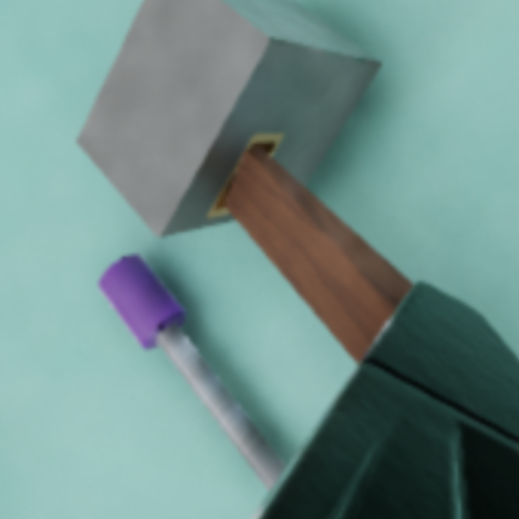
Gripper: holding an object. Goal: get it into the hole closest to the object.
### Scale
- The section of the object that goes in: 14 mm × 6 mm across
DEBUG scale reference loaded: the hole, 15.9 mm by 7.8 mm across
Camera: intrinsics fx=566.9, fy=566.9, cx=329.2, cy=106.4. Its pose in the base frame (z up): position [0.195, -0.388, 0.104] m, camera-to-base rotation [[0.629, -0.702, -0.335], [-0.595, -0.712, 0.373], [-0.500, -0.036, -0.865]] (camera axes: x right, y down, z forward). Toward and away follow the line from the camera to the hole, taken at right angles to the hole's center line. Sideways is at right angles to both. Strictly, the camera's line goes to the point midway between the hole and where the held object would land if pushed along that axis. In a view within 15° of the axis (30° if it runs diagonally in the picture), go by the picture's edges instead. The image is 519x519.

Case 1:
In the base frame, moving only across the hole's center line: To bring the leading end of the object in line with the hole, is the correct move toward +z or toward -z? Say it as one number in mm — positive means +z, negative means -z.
-5
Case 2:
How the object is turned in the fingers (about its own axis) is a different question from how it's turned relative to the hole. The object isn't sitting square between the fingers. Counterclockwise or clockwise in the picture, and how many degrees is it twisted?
Counterclockwise, 11°
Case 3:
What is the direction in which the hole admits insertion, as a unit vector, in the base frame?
[-0.18, 0.98, 0.00]
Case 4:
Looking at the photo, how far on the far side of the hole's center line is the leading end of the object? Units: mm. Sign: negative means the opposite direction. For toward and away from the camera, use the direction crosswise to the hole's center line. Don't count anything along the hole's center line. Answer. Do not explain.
-5
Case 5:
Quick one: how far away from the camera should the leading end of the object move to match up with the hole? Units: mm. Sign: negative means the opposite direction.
5
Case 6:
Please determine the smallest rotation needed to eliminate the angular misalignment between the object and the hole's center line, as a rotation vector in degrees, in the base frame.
[1, 0, 0]
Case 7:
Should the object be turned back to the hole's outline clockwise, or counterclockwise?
clockwise
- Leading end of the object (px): (239, 175)
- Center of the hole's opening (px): (245, 175)
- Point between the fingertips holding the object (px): (402, 343)
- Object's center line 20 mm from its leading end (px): (313, 250)
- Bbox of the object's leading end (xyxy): [221, 143, 259, 205]
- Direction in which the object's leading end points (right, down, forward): [-0.69, -0.57, 0.45]
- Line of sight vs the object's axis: 61°
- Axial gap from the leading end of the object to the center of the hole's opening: 2 mm
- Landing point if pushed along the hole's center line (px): (233, 169)
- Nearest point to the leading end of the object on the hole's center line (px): (251, 181)
